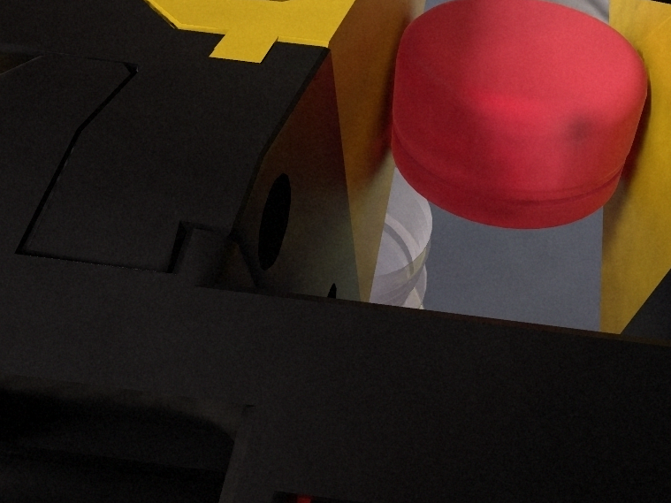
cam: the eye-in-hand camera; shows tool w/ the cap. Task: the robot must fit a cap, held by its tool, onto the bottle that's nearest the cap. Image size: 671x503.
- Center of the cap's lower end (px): (505, 152)
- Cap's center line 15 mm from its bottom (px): (522, 55)
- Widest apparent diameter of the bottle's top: 166 px
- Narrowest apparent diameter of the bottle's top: 127 px
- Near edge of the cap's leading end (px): (486, 227)
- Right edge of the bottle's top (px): (430, 249)
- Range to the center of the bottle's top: 12.1 cm
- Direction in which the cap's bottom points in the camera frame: [-0.09, 0.79, 0.61]
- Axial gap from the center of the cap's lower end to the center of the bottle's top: 30.9 mm
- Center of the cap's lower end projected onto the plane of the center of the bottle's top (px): (446, 279)
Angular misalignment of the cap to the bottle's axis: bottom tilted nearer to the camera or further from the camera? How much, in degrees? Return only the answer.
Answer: Nearer, 5 deg
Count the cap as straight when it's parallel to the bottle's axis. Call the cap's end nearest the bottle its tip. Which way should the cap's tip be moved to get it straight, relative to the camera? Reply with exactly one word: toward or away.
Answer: away
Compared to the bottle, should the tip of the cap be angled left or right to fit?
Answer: Left.
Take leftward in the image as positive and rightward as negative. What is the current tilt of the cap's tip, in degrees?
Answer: -11°
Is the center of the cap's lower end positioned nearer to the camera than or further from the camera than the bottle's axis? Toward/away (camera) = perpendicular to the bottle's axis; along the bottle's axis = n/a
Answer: Nearer
